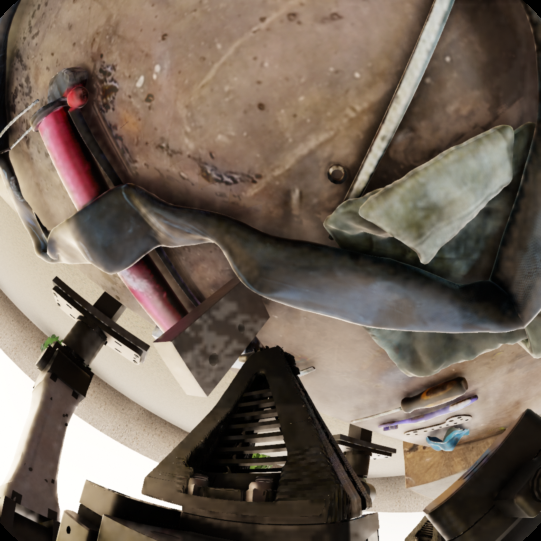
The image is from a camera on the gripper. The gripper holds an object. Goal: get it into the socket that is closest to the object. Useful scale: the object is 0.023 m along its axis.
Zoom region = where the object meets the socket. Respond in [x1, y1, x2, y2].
[160, 310, 260, 410]
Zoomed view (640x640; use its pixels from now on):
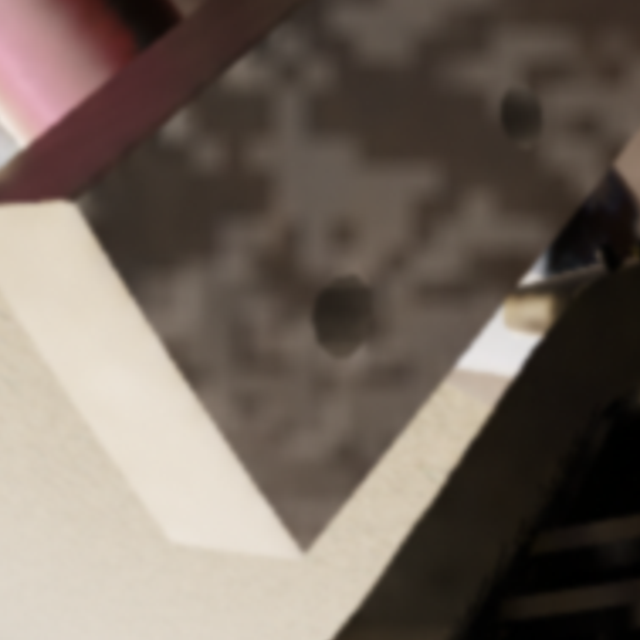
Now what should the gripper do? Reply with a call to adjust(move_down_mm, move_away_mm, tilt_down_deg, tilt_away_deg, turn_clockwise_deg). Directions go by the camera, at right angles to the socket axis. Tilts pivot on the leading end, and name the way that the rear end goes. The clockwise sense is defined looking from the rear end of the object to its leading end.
adjust(0.0, 3.5, 1, 0, 0)
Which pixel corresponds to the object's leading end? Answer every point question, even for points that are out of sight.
[515, 310]
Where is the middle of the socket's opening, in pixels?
[344, 315]
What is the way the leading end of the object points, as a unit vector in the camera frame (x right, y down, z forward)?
[-0.83, 0.26, 0.49]
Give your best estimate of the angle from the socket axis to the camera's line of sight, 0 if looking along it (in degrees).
44°
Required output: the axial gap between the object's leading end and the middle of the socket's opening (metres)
0.0229 m
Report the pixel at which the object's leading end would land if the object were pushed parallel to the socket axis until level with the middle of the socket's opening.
[316, 316]
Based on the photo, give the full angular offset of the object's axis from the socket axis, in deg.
1°
